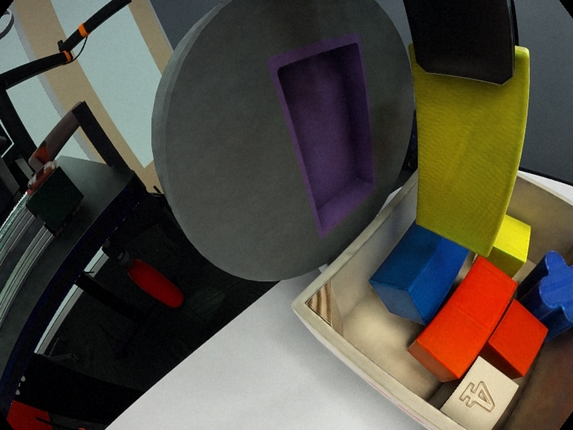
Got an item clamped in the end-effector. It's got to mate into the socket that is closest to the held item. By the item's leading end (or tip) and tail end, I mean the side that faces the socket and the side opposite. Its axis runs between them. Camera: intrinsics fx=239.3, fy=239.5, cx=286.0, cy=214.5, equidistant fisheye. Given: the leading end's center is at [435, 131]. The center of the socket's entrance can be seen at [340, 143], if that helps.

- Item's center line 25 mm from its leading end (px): [508, 153]
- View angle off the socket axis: 51°
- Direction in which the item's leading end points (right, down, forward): [-0.56, -0.37, 0.74]
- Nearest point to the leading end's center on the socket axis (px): [407, 168]
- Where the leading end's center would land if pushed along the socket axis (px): [371, 113]

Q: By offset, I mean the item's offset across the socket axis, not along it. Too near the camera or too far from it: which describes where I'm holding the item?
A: Too far from it.

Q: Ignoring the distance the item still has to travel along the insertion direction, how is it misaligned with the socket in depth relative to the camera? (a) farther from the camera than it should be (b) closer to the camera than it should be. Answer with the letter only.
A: a

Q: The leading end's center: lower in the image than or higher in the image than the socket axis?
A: Higher

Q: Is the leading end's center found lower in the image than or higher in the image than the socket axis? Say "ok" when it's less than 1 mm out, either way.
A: Higher

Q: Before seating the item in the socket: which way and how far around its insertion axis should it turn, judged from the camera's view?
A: counterclockwise 3°

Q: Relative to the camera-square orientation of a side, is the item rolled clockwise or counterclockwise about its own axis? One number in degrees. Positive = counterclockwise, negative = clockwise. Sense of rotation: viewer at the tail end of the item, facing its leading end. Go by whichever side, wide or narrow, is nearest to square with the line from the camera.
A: 24

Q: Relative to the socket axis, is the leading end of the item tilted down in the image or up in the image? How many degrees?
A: Down, 5°

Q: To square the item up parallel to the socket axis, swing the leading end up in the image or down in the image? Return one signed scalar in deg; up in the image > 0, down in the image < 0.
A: 5

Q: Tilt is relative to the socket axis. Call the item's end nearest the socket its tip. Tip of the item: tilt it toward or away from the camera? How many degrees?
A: Toward, 3°

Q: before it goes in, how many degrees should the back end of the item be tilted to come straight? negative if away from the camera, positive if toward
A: -3°
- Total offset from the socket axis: 19.4 mm
